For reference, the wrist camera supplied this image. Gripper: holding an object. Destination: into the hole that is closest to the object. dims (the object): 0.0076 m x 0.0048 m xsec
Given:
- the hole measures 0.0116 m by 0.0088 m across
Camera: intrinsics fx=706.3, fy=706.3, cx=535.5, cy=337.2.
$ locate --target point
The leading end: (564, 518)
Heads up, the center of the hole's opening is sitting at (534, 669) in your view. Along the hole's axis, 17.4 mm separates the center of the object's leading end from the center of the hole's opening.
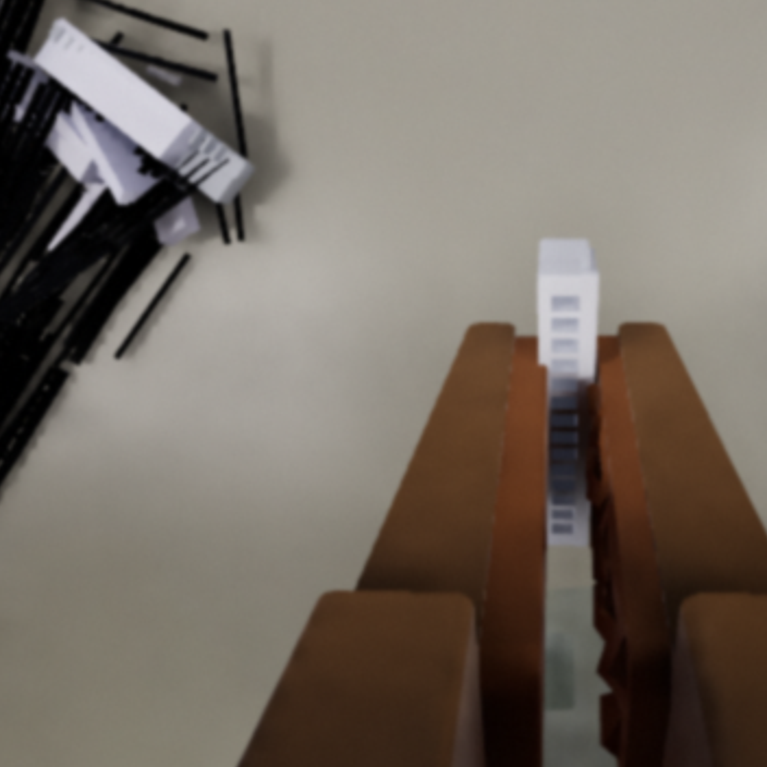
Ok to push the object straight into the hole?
Not yet. Tilt the object's back end 5° left and 18° to the far side, pivoting on its leading end. Shift the object 5.4 mm left. Then push it straight in.
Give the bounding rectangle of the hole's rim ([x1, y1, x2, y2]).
[489, 631, 574, 713]
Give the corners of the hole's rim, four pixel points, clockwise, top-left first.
(501, 636), (574, 631), (574, 709), (489, 713)
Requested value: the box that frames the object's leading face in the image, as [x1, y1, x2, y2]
[540, 491, 588, 547]
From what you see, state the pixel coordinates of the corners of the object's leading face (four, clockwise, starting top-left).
(542, 491), (586, 492), (588, 547), (540, 546)
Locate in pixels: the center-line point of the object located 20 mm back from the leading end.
(566, 364)
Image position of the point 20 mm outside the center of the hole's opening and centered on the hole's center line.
(511, 510)
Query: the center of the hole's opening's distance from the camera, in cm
8.6 cm
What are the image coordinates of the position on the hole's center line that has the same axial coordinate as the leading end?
(514, 532)
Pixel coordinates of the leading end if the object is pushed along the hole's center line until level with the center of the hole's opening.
(581, 653)
